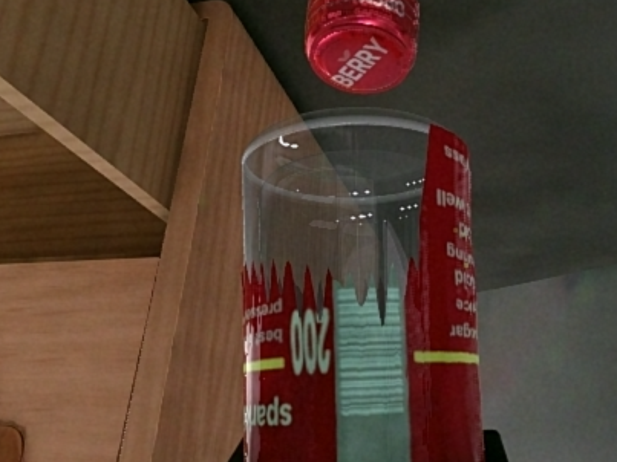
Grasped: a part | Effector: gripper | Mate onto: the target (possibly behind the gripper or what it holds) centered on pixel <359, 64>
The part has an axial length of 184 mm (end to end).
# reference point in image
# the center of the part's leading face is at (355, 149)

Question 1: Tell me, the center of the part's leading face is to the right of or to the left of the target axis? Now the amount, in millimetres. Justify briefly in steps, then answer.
Leading end at (355, 149), target at (359, 64)
Gap along the axis ≈ 21.0 mm
Pushed straight on, it lands at (361, 78)
Its miss has a component of 3.5 px right
Scale that way ≈ 4.02 px/mm
Offset = 3.5 / 4.02 = 0.9 mm
=> right, 0.9 mm
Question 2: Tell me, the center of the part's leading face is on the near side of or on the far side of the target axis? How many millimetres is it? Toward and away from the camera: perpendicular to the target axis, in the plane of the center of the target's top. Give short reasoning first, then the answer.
Leading end at (355, 149), target at (359, 64)
Gap along the axis ≈ 21.0 mm
Pushed straight on, it lands at (361, 78)
Its miss has a component of 12.9 px to the far side
Scale that way ≈ 2.61 px/mm
Offset = 12.9 / 2.61 = 4.9 mm
=> far side, 4.9 mm
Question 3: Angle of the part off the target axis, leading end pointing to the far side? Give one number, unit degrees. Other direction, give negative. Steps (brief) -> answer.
If it were straight, the part would be seen about 58° from end-on
It's seen about 67° from end-on
Its tail end leans 67 - 58 = 9° to the far side, so its leading end points to the near side
=> -9
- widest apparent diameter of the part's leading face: 209 px
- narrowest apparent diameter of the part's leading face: 83 px
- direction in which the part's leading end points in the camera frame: [-0.04, -0.98, 0.19]
